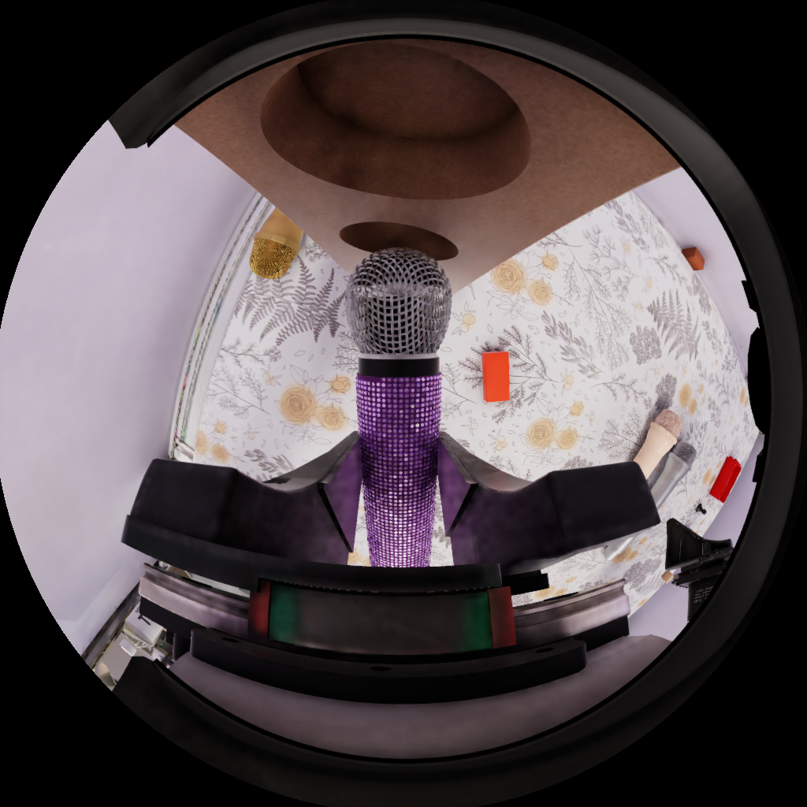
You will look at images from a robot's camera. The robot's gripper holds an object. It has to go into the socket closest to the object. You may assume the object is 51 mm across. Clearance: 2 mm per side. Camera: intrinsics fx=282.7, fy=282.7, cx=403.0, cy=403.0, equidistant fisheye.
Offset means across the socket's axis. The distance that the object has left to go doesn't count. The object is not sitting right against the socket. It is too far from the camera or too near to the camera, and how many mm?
Too far from the camera, by 7.8 mm.
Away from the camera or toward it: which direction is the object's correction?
Toward the camera.
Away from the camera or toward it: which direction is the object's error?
Away from the camera.
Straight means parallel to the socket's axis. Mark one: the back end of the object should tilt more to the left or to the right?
left
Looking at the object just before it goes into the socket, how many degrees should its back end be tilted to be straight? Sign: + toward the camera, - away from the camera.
-2.4°
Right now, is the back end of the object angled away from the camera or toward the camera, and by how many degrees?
Toward the camera, 2.4 degrees
